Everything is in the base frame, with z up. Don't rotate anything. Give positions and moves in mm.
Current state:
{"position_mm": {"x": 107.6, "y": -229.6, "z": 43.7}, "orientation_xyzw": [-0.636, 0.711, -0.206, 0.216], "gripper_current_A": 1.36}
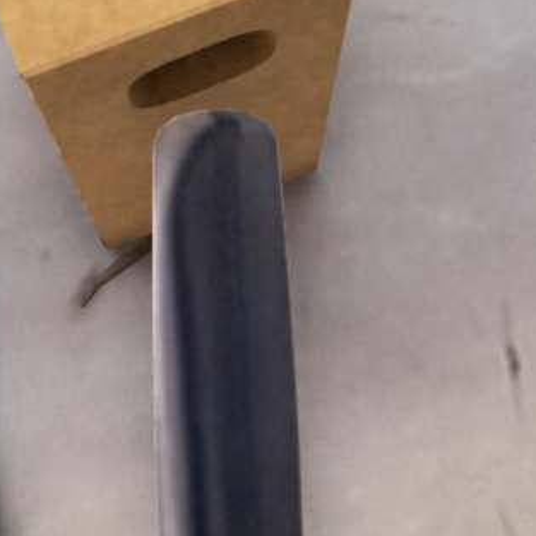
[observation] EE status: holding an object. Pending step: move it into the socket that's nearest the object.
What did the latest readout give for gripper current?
1.36 A
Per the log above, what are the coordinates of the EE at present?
{"x": 107.6, "y": -229.6, "z": 43.7}
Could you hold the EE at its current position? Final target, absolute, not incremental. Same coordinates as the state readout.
{"x": 107.6, "y": -229.6, "z": 43.7}
